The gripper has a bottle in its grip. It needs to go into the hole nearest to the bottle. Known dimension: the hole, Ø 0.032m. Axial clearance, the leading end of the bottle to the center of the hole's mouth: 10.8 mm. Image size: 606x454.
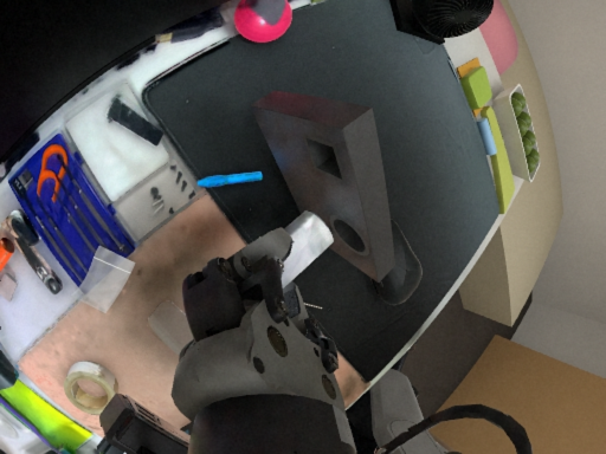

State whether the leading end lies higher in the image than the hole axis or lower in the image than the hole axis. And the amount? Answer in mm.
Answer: Higher, 20.2 mm

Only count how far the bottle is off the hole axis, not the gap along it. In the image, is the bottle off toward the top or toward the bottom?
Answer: Top

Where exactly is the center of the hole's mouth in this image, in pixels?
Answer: (348, 236)

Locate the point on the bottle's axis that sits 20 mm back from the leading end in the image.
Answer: (300, 242)

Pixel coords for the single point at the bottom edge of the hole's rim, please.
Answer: (363, 251)

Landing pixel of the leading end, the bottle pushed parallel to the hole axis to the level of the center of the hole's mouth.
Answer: (330, 215)

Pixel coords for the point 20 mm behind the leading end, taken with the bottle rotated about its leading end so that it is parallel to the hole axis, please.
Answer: (300, 242)

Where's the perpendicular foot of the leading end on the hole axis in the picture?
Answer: (338, 245)

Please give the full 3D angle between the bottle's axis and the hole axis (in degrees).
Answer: 0°
